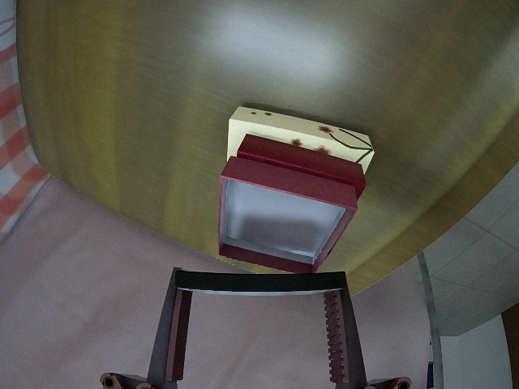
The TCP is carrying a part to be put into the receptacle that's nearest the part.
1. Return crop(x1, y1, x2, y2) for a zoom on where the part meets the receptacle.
crop(140, 89, 440, 389)
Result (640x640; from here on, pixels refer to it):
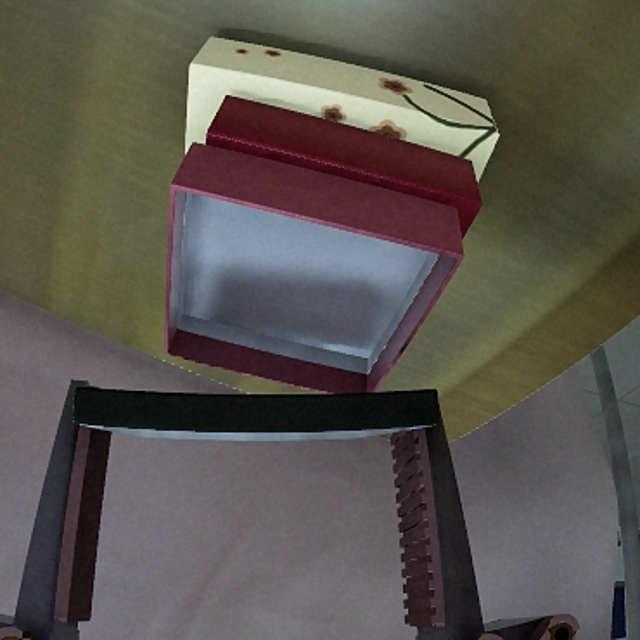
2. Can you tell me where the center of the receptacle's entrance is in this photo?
(289, 316)
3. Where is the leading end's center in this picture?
(252, 409)
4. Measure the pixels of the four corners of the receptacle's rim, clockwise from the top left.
(174, 187), (459, 258), (366, 400), (167, 353)
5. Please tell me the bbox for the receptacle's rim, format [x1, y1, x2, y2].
[167, 187, 459, 400]
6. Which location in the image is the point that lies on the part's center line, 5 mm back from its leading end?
(252, 427)
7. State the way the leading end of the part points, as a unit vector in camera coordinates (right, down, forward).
[0.00, -0.90, 0.43]
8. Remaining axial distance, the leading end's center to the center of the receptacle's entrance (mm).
34.7 mm
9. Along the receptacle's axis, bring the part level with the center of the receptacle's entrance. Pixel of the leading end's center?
(273, 314)
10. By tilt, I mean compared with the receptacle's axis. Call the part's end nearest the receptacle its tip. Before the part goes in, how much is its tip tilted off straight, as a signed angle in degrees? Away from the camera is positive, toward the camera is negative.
-22°
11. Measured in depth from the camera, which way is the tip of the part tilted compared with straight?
Toward the camera
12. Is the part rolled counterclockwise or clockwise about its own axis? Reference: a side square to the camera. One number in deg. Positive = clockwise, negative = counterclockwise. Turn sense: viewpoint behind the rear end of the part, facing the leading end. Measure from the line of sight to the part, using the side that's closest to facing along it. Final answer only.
2
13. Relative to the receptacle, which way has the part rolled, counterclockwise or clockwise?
Counterclockwise
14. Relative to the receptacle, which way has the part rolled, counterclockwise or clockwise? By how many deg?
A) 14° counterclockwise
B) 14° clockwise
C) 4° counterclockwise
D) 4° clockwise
C
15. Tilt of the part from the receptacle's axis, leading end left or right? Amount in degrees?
Left, 12°
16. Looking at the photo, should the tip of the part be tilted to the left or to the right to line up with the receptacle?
To the right.
